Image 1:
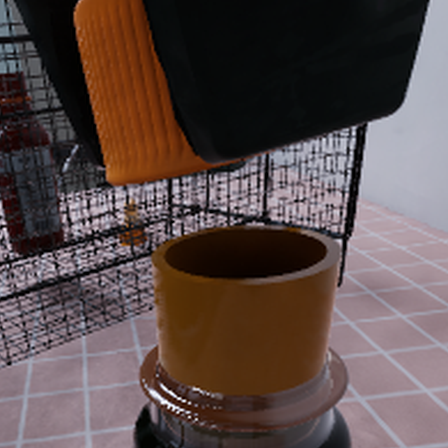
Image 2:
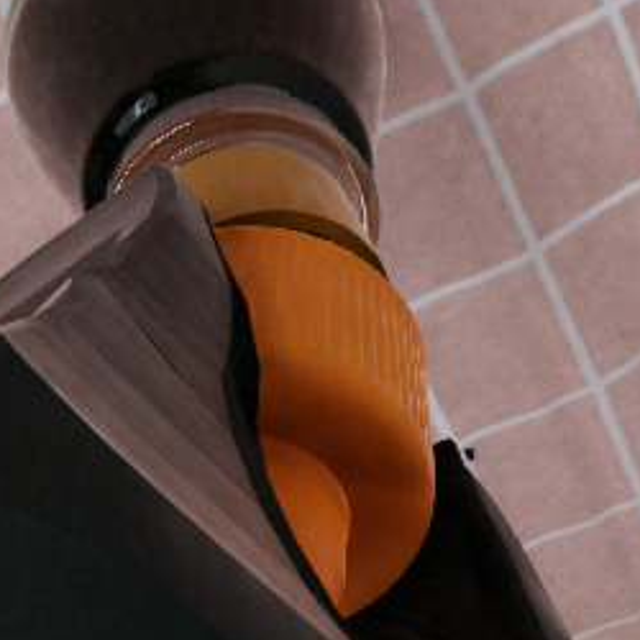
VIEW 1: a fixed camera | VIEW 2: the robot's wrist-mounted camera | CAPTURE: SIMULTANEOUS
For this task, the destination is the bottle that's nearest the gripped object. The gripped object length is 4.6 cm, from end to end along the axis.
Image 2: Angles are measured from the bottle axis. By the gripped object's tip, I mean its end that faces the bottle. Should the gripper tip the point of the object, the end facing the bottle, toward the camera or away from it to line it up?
Toward the camera
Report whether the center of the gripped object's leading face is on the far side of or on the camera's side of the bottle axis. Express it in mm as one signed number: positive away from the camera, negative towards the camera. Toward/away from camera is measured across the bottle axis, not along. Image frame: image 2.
-3.1
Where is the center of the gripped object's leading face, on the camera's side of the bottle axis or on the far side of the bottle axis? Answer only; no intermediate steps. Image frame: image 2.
Camera's side
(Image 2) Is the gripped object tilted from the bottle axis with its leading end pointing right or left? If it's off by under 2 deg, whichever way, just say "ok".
Right
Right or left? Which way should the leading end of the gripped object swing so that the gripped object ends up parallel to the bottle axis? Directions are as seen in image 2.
Left
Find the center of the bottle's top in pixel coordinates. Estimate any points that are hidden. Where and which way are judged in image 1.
(242, 250)
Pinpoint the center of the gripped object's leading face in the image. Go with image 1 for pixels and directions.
(223, 152)
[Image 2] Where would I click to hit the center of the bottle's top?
(266, 322)
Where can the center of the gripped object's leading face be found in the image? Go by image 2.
(251, 375)
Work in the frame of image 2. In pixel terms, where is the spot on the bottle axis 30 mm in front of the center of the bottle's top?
(320, 522)
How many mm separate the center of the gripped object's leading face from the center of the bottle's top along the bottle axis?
12.3 mm
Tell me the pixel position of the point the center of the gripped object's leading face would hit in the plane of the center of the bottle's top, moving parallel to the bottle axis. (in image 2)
(234, 303)
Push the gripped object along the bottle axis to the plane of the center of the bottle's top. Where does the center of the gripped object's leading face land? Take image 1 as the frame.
(223, 244)
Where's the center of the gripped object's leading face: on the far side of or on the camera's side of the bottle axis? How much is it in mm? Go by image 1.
3.0 mm to the far side
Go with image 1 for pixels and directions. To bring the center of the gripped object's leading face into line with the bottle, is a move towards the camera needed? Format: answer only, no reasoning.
Yes
